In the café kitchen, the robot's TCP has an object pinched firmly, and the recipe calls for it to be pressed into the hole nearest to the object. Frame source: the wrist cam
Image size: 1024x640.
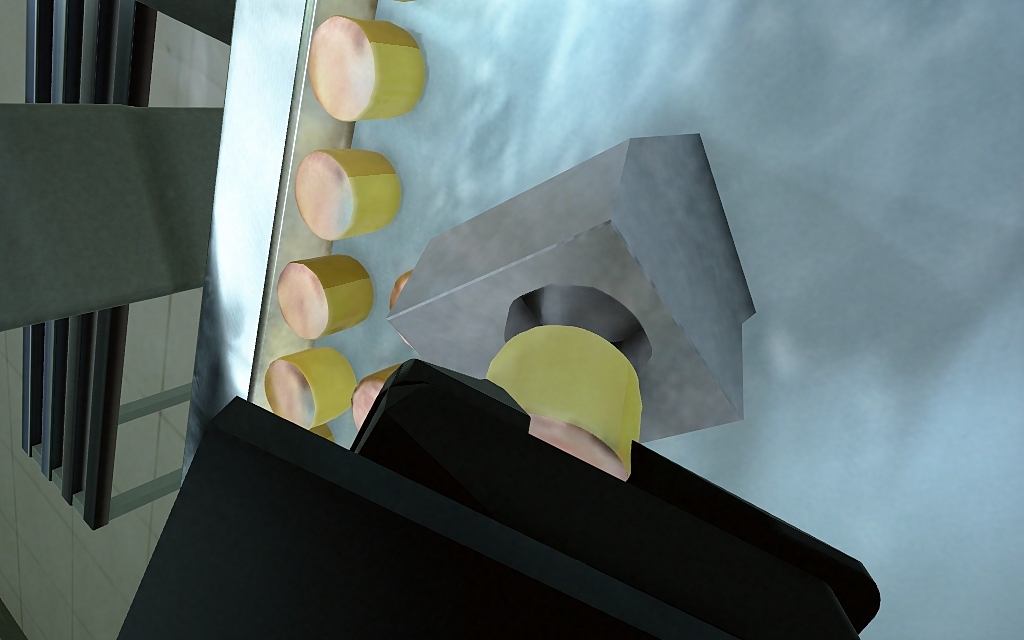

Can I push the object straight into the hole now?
Yes. It's lined up and straight, so guide it straight in.
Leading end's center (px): (568, 369)
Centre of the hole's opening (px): (576, 340)
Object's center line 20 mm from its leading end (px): (553, 428)
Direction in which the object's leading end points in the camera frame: [0.24, -0.65, 0.73]
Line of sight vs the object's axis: 46 degrees
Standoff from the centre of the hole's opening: 10.9 mm
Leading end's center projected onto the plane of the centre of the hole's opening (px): (575, 341)
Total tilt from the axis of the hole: 1 degree
